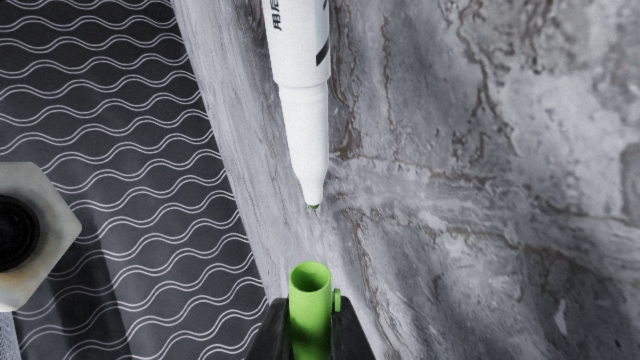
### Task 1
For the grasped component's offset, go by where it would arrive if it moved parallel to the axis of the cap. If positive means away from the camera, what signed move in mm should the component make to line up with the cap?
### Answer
-4.6 mm
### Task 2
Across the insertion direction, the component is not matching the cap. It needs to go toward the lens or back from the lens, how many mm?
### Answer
Toward the lens, 4.6 mm.
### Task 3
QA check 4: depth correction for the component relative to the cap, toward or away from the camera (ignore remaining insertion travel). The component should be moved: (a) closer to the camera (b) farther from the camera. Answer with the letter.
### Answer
a
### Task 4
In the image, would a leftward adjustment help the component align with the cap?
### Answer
Yes
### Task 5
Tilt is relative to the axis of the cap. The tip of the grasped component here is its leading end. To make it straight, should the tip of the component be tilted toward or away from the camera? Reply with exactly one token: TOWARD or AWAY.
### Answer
TOWARD
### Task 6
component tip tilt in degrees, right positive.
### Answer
3.2
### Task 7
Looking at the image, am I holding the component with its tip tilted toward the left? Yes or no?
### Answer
No
